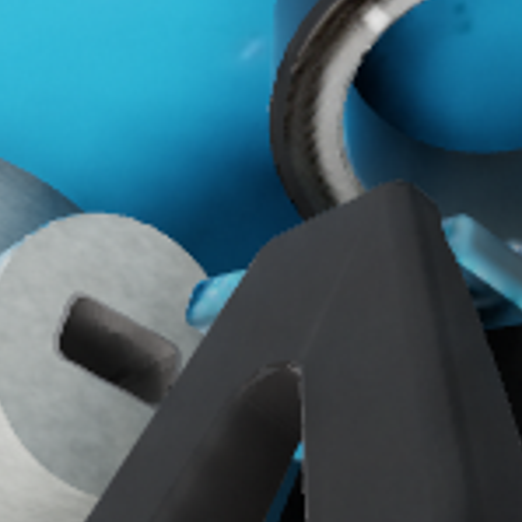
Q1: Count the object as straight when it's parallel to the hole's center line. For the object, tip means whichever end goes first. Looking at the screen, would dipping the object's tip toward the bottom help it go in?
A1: Yes
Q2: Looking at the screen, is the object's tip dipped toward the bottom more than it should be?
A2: No
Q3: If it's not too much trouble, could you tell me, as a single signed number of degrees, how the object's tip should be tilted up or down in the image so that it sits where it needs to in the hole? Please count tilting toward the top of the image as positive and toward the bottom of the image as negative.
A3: -10°
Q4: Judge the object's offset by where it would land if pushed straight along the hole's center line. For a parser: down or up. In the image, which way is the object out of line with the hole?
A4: down
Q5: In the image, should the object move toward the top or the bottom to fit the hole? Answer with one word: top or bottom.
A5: top
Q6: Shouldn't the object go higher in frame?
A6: Yes
